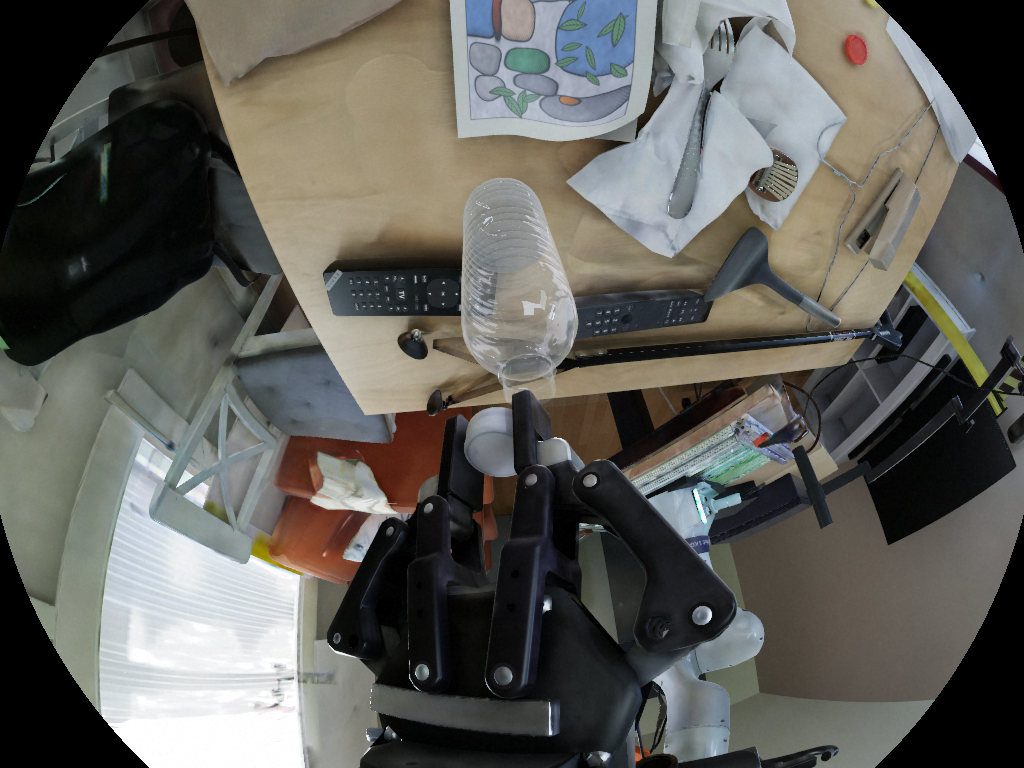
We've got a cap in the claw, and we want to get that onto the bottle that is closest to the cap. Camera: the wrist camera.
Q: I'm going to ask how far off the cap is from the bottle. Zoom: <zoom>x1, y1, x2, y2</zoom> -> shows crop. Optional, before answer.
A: <zoom>410, 300, 610, 500</zoom>
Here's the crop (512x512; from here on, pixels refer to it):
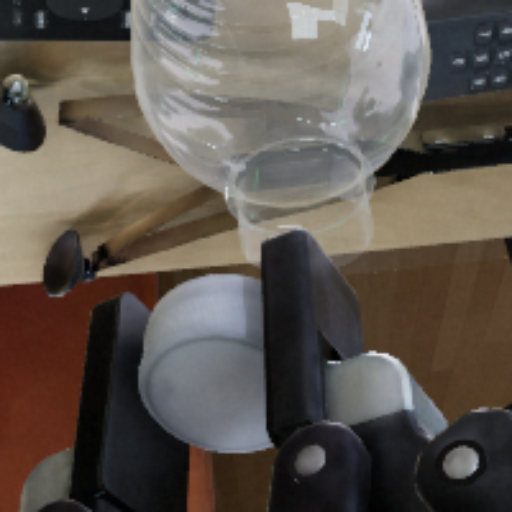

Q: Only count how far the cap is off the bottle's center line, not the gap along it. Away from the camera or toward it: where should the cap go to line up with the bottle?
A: Away from it

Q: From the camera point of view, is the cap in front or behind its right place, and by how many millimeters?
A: In front, 2 mm

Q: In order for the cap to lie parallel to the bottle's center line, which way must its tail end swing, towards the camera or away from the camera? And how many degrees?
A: 20.5° away

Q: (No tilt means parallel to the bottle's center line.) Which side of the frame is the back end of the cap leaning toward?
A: Left
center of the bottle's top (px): (300, 194)
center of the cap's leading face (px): (233, 344)
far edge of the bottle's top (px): (303, 239)
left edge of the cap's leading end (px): (148, 344)
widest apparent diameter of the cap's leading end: 176 px
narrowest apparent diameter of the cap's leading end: 132 px
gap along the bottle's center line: 30 mm
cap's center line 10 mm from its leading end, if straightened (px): (238, 399)
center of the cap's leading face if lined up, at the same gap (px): (321, 339)
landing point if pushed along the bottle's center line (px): (222, 197)
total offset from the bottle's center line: 14 mm
